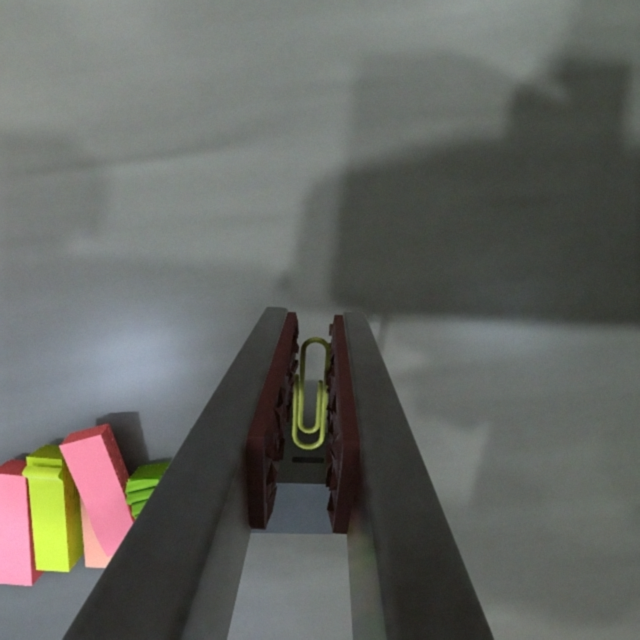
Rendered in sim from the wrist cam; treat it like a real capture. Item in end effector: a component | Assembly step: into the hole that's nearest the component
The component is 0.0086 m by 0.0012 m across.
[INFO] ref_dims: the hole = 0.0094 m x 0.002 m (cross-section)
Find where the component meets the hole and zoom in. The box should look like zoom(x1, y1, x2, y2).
zoom(200, 310, 380, 490)
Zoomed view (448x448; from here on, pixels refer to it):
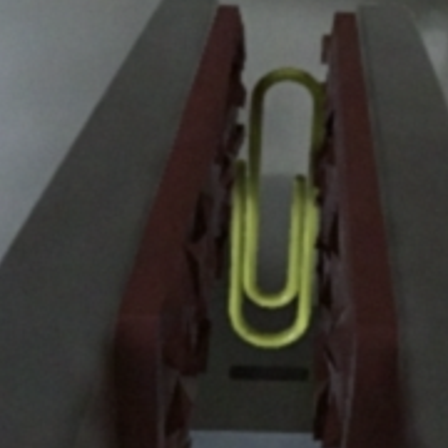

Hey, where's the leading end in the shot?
(267, 345)

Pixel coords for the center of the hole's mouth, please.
(268, 373)

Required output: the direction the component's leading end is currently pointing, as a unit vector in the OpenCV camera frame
[-0.06, 0.94, 0.34]

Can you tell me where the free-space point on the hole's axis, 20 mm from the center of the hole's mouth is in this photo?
(277, 235)

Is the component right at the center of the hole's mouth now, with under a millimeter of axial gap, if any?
No

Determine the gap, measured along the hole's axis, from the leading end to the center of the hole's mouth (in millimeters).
6 mm

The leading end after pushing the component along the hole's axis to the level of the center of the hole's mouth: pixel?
(265, 386)

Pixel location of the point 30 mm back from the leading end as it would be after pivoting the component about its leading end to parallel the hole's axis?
(282, 106)

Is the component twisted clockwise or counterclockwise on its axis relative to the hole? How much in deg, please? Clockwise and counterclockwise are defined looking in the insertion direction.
Clockwise, 3 deg

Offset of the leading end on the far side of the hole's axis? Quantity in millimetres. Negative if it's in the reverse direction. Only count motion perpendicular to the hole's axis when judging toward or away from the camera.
-2

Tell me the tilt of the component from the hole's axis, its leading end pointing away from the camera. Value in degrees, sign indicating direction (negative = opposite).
-4

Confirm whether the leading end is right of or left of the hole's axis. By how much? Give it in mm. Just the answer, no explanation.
0 mm

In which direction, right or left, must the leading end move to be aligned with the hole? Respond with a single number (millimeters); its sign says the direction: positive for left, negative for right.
0

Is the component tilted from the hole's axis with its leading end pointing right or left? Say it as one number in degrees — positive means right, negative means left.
0
